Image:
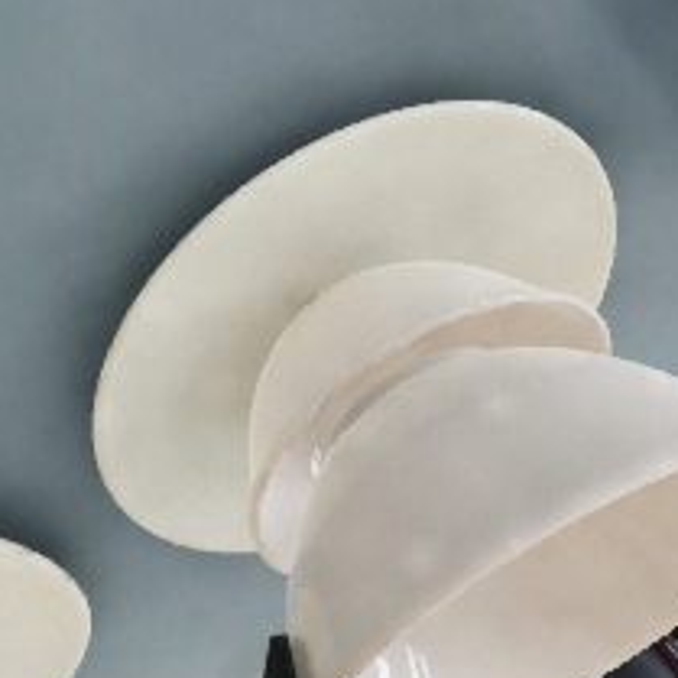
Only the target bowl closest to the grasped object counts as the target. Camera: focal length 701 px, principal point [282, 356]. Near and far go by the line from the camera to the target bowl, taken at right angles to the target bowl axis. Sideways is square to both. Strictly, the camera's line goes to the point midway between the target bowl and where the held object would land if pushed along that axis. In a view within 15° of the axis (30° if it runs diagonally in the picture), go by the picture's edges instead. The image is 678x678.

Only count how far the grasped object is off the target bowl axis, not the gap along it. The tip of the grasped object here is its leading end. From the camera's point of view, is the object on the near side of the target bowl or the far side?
The near side.

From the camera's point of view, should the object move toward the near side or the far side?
Toward the far side.

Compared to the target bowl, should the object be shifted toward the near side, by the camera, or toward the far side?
Toward the far side, 29.2 mm.
